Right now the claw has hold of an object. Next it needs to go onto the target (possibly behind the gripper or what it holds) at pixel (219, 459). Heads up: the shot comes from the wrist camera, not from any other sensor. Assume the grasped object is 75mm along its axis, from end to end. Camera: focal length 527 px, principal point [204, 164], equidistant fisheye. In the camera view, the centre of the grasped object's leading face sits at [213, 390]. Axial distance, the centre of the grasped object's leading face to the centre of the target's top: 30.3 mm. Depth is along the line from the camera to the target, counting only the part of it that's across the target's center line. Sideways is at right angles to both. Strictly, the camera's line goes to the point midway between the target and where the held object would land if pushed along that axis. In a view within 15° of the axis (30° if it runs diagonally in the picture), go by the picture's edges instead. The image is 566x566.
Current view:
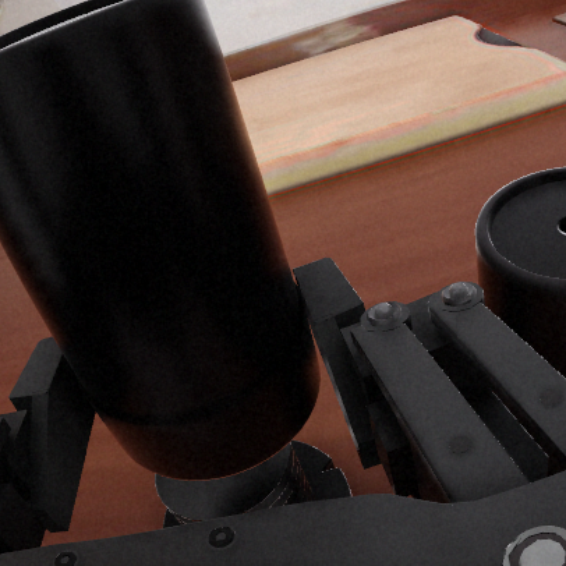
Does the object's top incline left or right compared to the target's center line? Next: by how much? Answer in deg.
Right, 2°
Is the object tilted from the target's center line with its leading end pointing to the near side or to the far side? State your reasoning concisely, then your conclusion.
Leading end at [213, 390]
50 mm back along its center line: [118, 175]
If it were straight, that would be at [107, 173]
The difference has a component of 5.8 px to the near side
At about 2.03 px/mm, that's 5.8 / 2.03 = 2.9 mm
Its top leans asin(2.9 / 50) = 3° that way, so its leading end points to the far side
So: Far side
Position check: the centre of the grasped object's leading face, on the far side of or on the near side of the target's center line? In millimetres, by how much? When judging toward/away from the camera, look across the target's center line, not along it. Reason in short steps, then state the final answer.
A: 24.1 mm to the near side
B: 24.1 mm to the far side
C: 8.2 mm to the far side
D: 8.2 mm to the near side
Leading end at [213, 390], target at [219, 459]
Gap along the axis ≈ 30.3 mm
Pushed straight on, it lands at [255, 468]
Its miss has a component of 25.6 px to the near side
Scale that way ≈ 3.13 px/mm
Offset = 25.6 / 3.13 = 8.2 mm
So: D
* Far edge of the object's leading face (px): [179, 331]
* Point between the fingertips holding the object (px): [190, 339]
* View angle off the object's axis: 43°
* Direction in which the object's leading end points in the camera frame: [0.29, 0.87, 0.40]
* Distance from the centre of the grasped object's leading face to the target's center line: 10.4 mm
